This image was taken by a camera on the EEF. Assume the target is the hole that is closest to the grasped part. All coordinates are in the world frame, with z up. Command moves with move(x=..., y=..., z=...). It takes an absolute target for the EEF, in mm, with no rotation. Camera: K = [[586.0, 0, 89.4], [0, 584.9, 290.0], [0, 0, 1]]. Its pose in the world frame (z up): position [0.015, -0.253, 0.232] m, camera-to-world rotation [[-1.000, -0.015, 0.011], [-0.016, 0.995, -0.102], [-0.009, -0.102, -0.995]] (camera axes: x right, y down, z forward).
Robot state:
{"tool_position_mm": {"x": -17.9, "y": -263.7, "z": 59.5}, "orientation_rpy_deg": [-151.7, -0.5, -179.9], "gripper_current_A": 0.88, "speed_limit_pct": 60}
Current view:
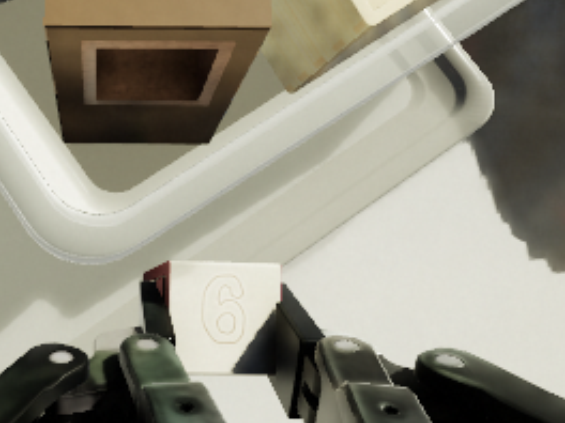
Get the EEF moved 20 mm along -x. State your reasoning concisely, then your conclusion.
Now at {"x": -17.9, "y": -263.7, "z": 59.5}
Move by {"x": -20.0, "y": 0.0, "z": 0.0}
x: -17.9 - 20.0 = -37.9
y: -263.7 + 0.0 = -263.7
z: 59.5 + 0.0 = 59.5
So: move(x=-37.9, y=-263.7, z=59.5)
